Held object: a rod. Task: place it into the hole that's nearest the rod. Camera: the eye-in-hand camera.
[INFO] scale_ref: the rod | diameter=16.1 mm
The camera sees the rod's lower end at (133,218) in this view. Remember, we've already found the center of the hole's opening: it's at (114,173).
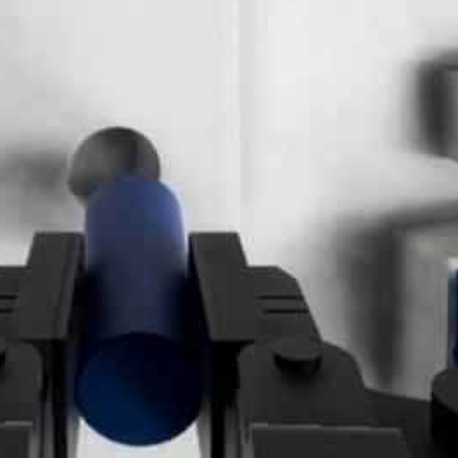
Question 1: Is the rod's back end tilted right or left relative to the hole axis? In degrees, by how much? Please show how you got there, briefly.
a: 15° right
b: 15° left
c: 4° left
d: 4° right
Leading end at (133,218)
30 mm back along its center line: (136,311)
If it were straight, that would be at (194,283)
The difference has a component of 54.6 px left
At about 6.88 px/mm, that's 54.6 / 6.88 = 7.9 mm
Its back end leans asin(7.9 / 30) = 15° that way, so its leading end points right
Answer: b

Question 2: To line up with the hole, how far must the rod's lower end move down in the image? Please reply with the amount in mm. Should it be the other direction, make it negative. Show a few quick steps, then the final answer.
Leading end at (133,218), hole at (114,173)
Gap along the axis ≈ 12.1 mm
Pushed straight in, it lands at (114,197)
Its miss has a component of 23.6 px down in the image
Scale that way ≈ 5.49 px/mm
Offset = 23.6 / 5.49 = 4.3 mm
Answer: -4.3

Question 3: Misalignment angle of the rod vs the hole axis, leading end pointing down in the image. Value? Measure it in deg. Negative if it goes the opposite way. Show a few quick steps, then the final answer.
Leading end at (133,218)
30 mm back along its center line: (136,311)
If it were straight, that would be at (194,283)
The difference has a component of 26.0 px down in the image
At about 6.84 px/mm, that's 26.0 / 6.84 = 3.8 mm
Its back end leans asin(3.8 / 30) = 7° that way, so its leading end points up in the image
Answer: -7

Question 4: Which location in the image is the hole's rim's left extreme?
(67,177)

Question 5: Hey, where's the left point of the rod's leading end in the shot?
(84,216)

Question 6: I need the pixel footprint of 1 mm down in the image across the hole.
5.5

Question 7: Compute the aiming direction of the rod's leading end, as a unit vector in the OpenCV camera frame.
[0.03, -0.28, 0.96]

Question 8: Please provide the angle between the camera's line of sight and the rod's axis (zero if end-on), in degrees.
25°

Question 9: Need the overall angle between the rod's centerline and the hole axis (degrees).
17°
